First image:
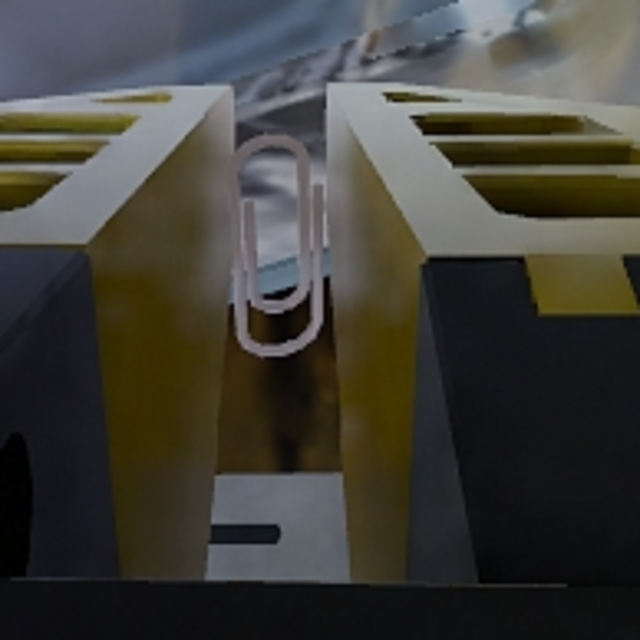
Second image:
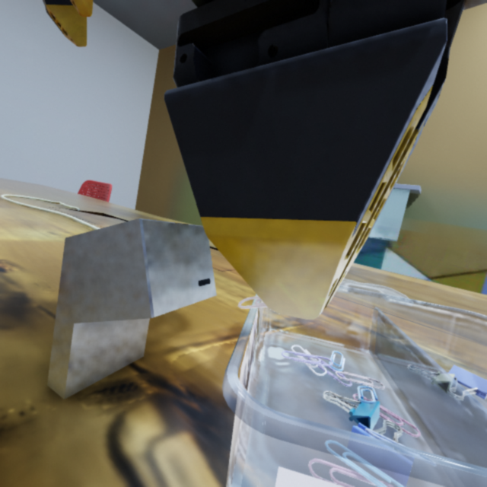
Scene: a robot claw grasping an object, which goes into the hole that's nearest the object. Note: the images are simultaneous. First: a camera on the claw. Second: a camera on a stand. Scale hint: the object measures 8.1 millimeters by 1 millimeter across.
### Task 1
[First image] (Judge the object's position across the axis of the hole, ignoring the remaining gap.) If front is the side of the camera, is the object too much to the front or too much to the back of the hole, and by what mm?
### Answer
Too much to the back, 7.3 mm.

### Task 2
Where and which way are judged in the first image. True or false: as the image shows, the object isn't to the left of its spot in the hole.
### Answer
True

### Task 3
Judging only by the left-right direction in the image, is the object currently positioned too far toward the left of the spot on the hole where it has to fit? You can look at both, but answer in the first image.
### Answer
No

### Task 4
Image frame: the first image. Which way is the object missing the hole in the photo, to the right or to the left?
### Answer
It's missing it to the right.

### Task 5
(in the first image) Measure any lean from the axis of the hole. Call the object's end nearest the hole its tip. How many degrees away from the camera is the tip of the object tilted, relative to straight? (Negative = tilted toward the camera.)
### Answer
2°

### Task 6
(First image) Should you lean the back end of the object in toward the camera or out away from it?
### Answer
away

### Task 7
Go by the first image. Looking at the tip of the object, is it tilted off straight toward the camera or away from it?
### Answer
Away

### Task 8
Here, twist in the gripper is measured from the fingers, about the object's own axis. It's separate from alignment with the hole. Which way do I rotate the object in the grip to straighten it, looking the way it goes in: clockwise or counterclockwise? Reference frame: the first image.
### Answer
clockwise

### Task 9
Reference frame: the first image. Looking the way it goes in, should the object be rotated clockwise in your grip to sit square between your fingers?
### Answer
Yes

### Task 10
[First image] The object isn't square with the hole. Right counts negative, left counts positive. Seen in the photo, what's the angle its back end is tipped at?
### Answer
-4°

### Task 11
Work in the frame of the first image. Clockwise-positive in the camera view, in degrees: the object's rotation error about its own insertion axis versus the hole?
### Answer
-16°

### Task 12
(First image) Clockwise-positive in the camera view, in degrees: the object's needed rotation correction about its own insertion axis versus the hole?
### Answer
16°
